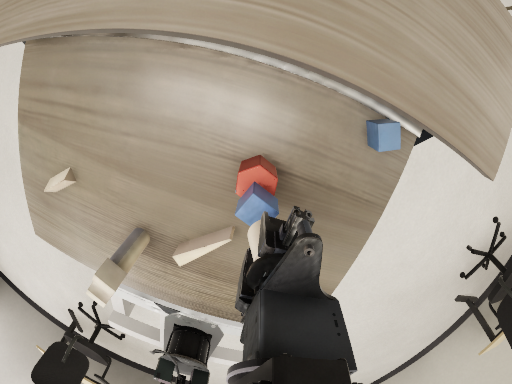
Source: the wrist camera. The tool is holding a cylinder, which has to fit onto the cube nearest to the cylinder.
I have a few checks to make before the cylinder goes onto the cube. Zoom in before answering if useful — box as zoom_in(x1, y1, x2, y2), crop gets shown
zoom_in(220, 170, 340, 290)
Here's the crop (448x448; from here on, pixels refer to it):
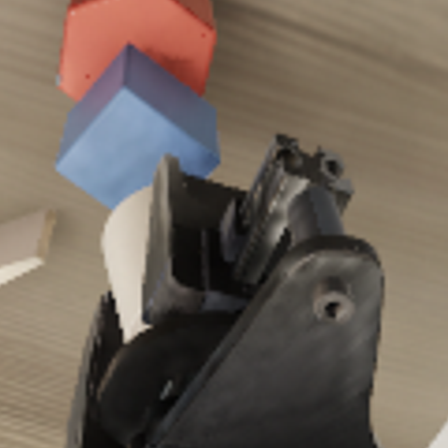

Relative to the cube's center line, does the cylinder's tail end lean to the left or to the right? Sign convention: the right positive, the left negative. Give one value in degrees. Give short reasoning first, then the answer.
Leading end at x=170, y=236
10 mm back along its center line: x=181, y=267
If it were straight, that would be at x=170, y=265
The difference has a component of 11.2 px to the right
At about 4.99 px/mm, that's 11.2 / 4.99 = 2.2 mm
Its tail end leans asin(2.2 / 10) = 13° that way, so its leading end points to the left
Final answer: 13

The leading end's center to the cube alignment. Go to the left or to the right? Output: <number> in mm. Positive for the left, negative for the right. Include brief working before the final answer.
Leading end at x=170, y=236, cube at x=137, y=166
Gap along the axis ≈ 24.4 mm
Pushed straight on, it lands at x=170, y=177
Its miss has a component of 32.9 px to the right
Scale that way ≈ 4.26 px/mm
Offset = 32.9 / 4.26 = 7.7 mm
Final answer: 7.7

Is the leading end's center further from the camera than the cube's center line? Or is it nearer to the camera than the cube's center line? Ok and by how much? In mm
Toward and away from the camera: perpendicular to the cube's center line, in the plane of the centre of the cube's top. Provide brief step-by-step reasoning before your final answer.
Leading end at x=170, y=236, cube at x=137, y=166
Gap along the axis ≈ 24.4 mm
Pushed straight on, it lands at x=170, y=177
Its miss has a component of 10.2 px further from the camera
Scale that way ≈ 3.67 px/mm
Offset = 10.2 / 3.67 = 2.8 mm
Final answer: 2.8 mm further
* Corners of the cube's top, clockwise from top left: x=124, y=86, x=226, y=163, x=150, y=239, x=49, y=169
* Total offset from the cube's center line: 8.2 mm
